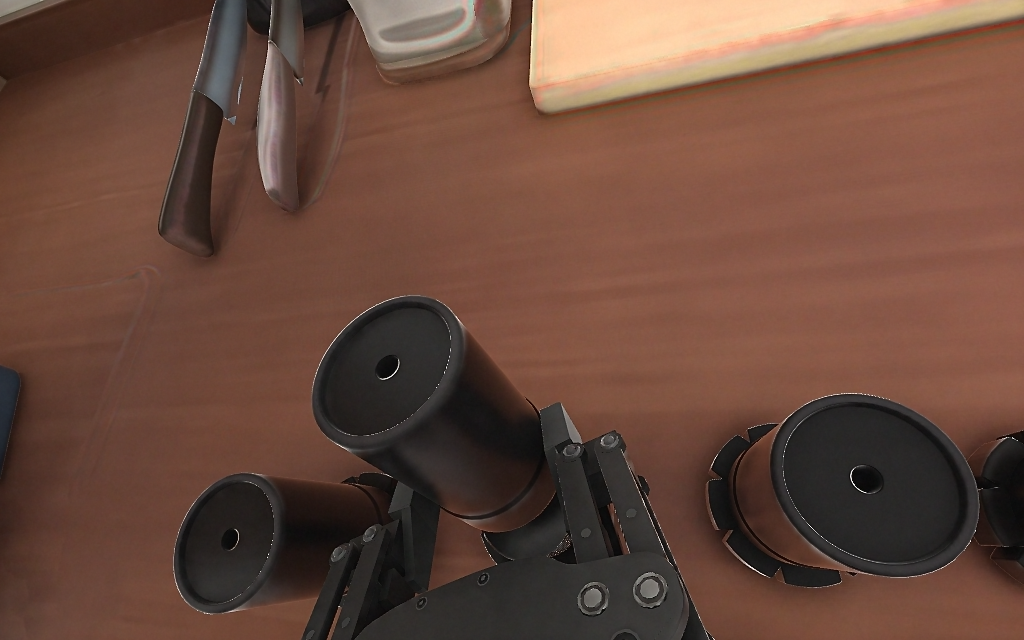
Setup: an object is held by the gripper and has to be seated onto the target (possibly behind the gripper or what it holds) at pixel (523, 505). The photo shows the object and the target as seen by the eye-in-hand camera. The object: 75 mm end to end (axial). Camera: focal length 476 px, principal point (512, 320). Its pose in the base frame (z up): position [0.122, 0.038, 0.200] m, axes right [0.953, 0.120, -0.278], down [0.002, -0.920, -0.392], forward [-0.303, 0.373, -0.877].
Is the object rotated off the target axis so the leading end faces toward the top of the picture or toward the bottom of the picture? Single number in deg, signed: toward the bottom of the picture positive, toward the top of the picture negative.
9.2
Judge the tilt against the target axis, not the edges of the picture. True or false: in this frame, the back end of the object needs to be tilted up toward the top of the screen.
False
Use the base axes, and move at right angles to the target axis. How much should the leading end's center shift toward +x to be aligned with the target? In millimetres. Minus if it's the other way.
5.9
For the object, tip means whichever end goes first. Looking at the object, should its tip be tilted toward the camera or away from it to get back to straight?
away
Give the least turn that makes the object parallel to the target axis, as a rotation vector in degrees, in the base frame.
[11, 7, 0]
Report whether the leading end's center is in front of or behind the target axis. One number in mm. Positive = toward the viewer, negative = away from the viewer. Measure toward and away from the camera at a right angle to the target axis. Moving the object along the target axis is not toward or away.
-7.9
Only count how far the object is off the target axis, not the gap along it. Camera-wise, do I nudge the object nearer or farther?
nearer
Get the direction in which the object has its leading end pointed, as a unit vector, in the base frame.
[0.11, -0.18, -0.98]
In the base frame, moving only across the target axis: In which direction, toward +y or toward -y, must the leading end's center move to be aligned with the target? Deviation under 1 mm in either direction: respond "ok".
-y
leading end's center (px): (503, 466)
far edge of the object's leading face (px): (452, 453)
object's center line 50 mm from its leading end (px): (434, 407)
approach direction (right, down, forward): [0.28, 0.39, 0.88]
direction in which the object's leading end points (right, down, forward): [0.36, 0.55, 0.75]
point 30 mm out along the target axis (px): (497, 501)
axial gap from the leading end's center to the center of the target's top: 10.7 mm
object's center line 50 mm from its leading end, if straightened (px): (445, 442)
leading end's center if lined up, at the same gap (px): (515, 504)
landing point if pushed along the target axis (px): (511, 470)
